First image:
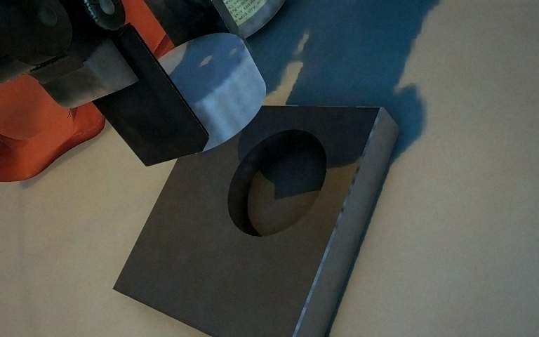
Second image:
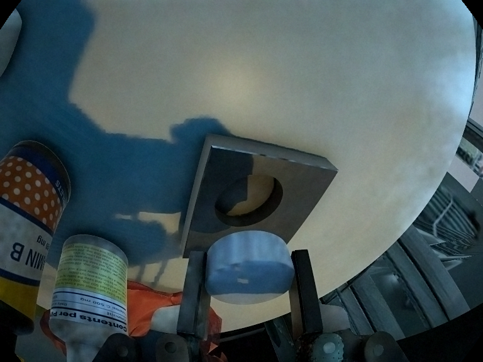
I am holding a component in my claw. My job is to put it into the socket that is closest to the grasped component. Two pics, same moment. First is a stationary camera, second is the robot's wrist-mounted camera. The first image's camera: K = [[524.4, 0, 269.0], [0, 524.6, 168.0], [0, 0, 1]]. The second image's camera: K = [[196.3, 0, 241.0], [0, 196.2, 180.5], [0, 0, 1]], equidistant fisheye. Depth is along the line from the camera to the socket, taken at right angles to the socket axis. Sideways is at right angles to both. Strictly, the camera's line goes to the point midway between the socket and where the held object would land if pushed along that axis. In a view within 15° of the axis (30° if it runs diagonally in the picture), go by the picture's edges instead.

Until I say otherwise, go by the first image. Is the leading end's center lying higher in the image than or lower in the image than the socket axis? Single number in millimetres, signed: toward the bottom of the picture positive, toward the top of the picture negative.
-4
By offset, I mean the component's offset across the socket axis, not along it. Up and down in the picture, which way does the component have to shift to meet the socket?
Down
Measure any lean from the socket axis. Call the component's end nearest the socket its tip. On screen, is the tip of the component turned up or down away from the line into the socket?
down
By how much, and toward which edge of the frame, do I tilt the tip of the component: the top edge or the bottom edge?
15° toward the top edge
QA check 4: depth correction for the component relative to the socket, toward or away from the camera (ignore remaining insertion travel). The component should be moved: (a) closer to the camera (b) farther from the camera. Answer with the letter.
a
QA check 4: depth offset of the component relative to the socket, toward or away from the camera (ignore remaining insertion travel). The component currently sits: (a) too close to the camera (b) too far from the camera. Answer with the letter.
b
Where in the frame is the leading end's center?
(209, 110)
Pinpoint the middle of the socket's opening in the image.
(274, 180)
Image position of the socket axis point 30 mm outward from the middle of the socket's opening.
(218, 135)
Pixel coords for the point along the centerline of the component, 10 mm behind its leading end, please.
(194, 86)
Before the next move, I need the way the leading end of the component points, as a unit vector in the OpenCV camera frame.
[0.40, 0.67, 0.63]
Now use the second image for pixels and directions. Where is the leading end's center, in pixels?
(247, 259)
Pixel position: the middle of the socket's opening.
(250, 203)
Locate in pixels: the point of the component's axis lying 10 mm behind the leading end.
(250, 276)
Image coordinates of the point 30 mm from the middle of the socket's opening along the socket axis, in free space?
(270, 246)
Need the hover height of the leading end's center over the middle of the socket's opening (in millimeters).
30
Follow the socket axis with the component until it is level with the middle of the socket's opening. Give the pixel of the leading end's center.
(231, 214)
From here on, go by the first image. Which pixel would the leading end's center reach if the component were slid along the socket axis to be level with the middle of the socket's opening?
(264, 157)
